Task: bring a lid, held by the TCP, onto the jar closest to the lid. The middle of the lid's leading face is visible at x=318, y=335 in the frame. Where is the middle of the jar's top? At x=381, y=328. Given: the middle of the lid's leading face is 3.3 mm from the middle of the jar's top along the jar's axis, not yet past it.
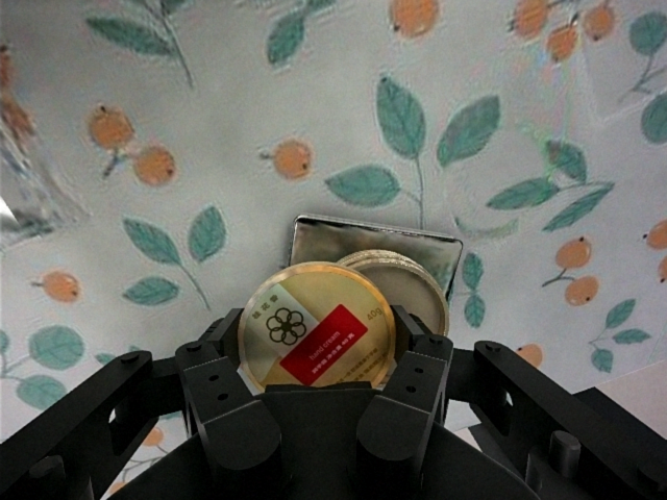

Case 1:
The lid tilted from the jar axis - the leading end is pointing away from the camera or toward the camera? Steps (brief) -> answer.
If it were straight, the lid would be seen about 31° from end-on
It's seen about 27° from end-on
Its rear end leans 31 - 27 = 4° toward the camera, so its leading end points away from the camera
So: away
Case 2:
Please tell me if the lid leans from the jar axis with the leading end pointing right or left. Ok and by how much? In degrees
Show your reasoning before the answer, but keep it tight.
Leading end at x=318, y=335
10 mm back along its center line: x=318, y=345
If it were straight, that would be at x=318, y=347
The difference has a component of 0.5 px right
At about 2.19 px/mm, that's 0.5 / 2.19 = 0.2 mm
Its rear end leans asin(0.2 / 10) = 1° that way, so its leading end points left
So: 1 degree left
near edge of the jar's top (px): x=369, y=262
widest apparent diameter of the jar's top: 141 px
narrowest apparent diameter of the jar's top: 125 px
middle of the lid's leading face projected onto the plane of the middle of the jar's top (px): x=318, y=331
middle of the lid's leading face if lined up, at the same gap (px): x=382, y=332
